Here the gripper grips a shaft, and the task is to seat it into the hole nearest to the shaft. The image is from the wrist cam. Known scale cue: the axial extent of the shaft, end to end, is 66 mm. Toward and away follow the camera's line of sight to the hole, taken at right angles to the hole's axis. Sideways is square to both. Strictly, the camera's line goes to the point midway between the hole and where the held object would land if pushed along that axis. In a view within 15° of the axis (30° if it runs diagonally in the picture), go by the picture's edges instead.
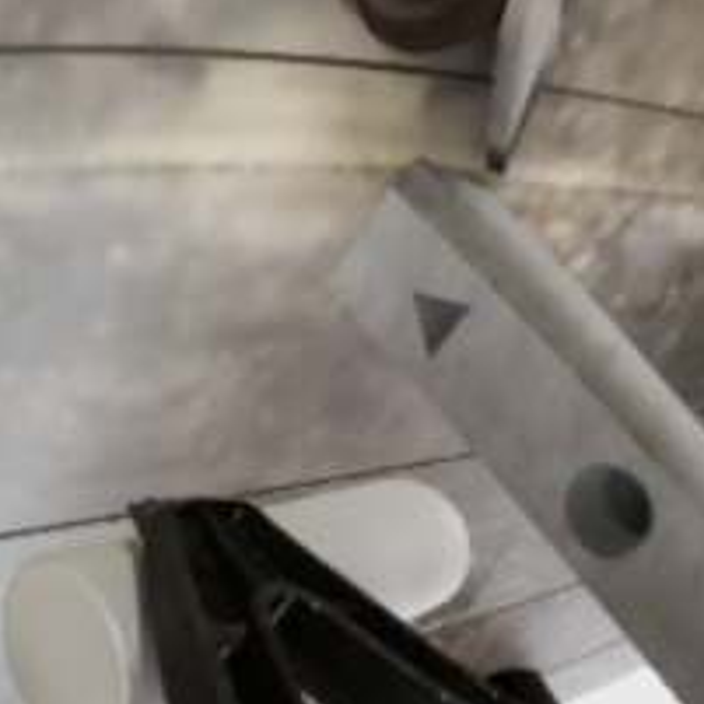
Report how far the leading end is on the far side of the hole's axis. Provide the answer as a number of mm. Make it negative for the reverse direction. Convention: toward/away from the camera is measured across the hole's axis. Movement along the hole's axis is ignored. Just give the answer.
0.0
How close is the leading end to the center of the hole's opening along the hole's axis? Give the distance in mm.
73.4 mm
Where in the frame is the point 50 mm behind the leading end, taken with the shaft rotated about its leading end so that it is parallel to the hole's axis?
(151, 623)
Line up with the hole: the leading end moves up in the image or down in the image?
Down
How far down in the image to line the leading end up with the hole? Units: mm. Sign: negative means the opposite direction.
7.2
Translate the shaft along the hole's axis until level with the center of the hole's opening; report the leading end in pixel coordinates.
(595, 480)
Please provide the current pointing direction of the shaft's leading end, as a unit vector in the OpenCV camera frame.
[0.55, -0.05, 0.83]
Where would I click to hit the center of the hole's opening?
(607, 510)
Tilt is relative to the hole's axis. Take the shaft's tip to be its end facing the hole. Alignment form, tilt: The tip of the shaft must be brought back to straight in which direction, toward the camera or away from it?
The tip must be brought back 6° toward the camera.
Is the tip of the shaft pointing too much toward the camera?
No
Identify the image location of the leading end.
(411, 543)
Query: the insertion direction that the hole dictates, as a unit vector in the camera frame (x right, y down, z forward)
[0.64, -0.09, 0.76]
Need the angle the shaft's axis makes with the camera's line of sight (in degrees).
30°
